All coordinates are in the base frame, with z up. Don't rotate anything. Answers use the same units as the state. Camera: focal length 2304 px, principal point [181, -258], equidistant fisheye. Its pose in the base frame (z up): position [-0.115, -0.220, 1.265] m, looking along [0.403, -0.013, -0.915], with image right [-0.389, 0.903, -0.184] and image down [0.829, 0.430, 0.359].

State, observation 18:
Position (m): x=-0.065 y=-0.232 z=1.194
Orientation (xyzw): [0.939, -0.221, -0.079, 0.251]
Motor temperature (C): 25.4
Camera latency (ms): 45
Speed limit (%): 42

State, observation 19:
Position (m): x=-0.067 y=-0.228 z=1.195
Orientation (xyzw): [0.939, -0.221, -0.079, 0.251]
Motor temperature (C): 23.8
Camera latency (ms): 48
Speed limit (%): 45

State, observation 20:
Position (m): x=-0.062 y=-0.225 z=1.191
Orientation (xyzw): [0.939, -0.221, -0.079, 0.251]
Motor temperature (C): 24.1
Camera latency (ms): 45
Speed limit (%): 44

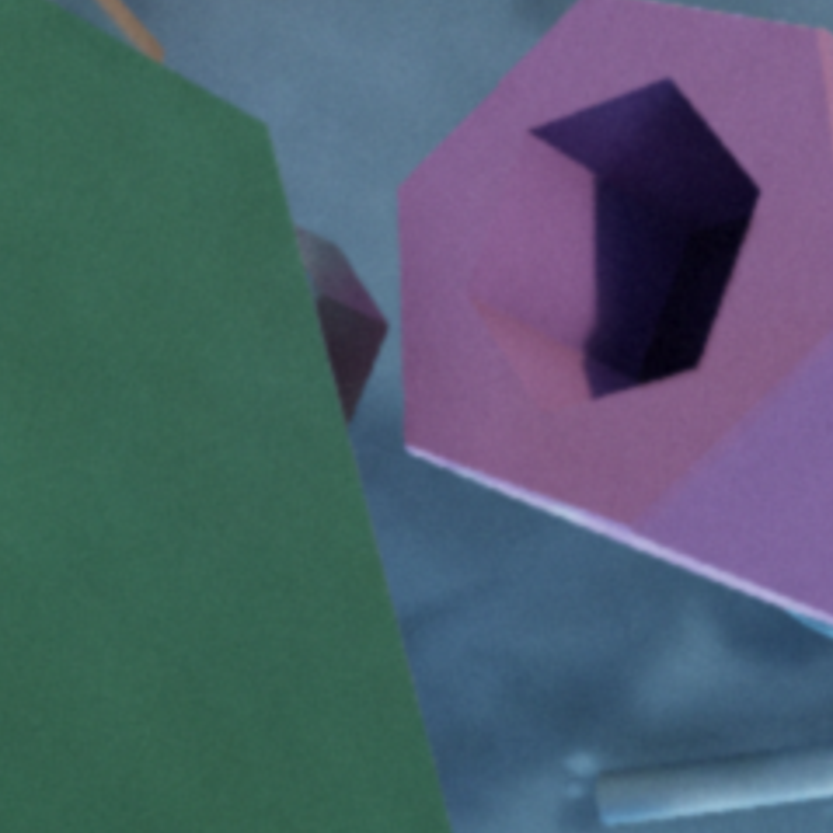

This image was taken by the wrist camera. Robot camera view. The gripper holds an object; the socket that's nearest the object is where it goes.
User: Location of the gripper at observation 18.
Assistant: x=-0.065 y=-0.232 z=1.194
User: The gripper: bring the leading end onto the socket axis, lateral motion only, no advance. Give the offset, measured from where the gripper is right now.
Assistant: x=-0.012 y=0.004 z=-0.002
